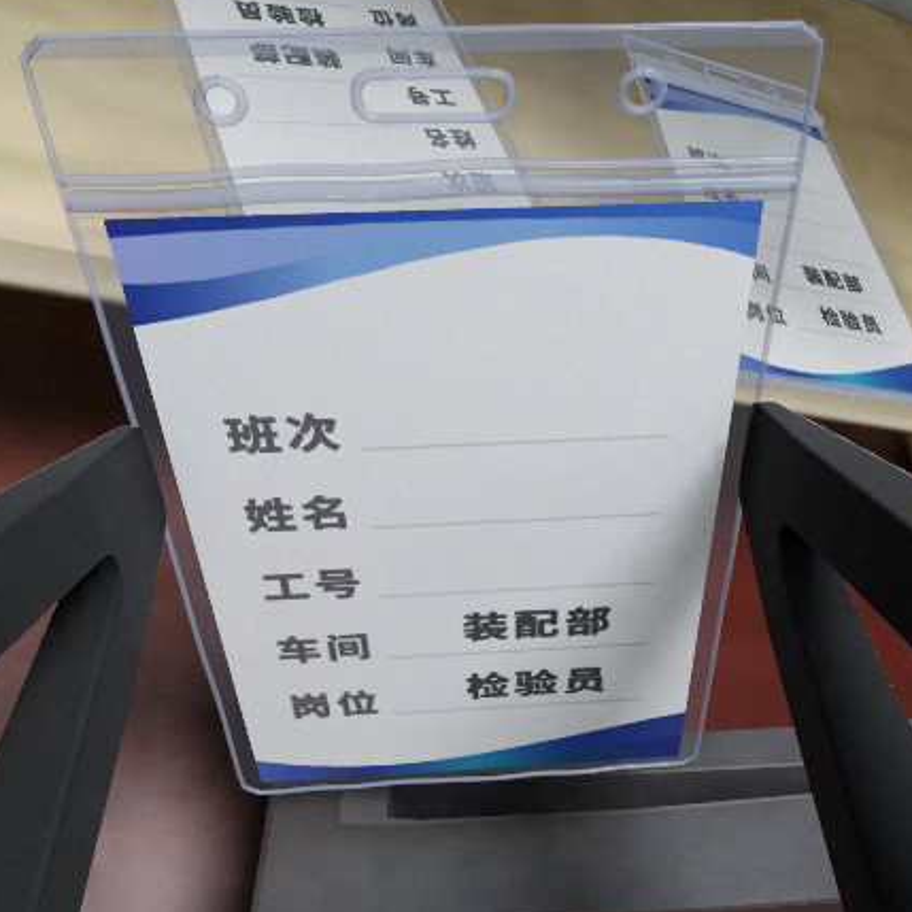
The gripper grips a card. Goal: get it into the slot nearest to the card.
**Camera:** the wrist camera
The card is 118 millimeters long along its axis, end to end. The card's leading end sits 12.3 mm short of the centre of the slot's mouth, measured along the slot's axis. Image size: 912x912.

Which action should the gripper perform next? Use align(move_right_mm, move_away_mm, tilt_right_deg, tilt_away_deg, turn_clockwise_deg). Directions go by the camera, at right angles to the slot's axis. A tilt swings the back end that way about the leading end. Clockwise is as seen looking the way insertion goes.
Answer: align(22.9, 5.8, 1, -1, 0)
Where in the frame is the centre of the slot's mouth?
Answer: [614, 792]
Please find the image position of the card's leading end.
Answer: [473, 779]
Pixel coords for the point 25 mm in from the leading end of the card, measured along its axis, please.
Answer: [467, 681]
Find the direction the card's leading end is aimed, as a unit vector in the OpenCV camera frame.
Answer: [0.00, 0.83, 0.56]
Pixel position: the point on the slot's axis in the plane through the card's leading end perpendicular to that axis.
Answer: [619, 751]
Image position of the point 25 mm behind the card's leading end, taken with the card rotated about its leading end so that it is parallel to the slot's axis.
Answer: [468, 684]
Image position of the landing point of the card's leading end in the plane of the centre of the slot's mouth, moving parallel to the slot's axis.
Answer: [475, 820]
